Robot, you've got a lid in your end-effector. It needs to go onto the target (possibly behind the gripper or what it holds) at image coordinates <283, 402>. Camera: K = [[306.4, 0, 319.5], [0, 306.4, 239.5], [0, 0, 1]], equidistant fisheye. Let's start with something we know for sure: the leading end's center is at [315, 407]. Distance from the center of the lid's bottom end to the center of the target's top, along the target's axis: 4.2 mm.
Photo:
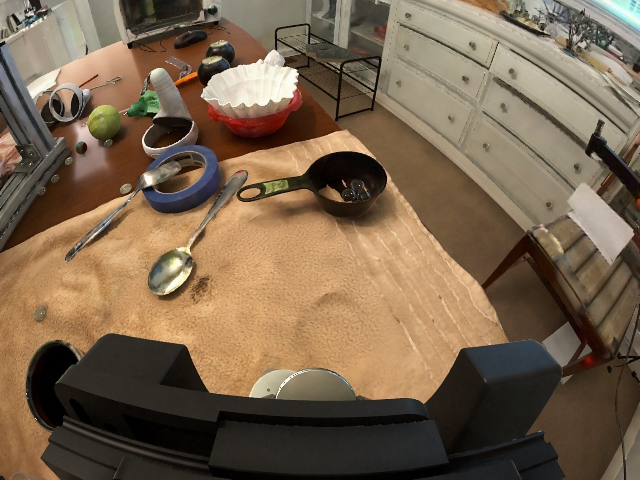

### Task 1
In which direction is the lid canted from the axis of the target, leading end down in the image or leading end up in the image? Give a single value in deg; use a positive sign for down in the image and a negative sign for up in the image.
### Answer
-10
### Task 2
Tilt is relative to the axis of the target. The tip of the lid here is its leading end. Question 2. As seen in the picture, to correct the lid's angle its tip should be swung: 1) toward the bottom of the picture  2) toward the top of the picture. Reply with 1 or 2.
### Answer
1
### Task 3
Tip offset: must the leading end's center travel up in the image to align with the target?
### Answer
yes
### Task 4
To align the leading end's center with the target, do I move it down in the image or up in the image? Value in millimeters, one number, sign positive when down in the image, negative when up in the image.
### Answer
-2.4
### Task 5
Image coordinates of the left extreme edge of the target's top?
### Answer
[248, 400]
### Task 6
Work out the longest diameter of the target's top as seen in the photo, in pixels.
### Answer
71 px
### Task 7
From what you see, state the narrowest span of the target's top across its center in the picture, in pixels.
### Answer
67 px
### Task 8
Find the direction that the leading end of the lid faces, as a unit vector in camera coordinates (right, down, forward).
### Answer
[-0.02, 0.42, 0.91]
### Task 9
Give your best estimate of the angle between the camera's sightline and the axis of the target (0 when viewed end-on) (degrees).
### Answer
6°
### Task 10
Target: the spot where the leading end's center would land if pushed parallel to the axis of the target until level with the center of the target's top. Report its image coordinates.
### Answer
[315, 408]
